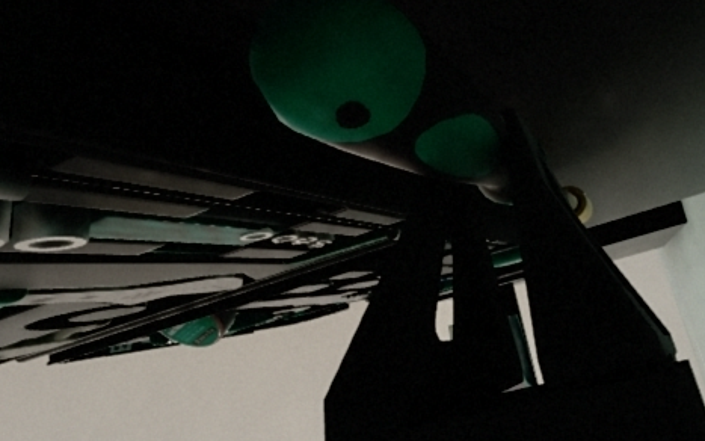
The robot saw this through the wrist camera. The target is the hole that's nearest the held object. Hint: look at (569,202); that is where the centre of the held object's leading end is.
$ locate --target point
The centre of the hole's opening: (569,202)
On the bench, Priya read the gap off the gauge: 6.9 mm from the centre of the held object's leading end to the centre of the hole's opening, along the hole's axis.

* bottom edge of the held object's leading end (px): (569,211)
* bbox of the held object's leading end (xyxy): [561, 194, 577, 211]
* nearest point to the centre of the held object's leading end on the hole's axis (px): (567,200)
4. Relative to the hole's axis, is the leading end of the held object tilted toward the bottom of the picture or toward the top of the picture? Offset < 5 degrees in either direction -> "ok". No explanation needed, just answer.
ok
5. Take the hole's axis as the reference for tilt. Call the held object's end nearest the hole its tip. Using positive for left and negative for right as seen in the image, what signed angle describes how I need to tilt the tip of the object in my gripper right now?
2.1°
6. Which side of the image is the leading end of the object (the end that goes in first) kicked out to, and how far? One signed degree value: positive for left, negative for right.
-2.1°
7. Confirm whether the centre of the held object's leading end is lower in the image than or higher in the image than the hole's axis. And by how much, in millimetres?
1 mm lower
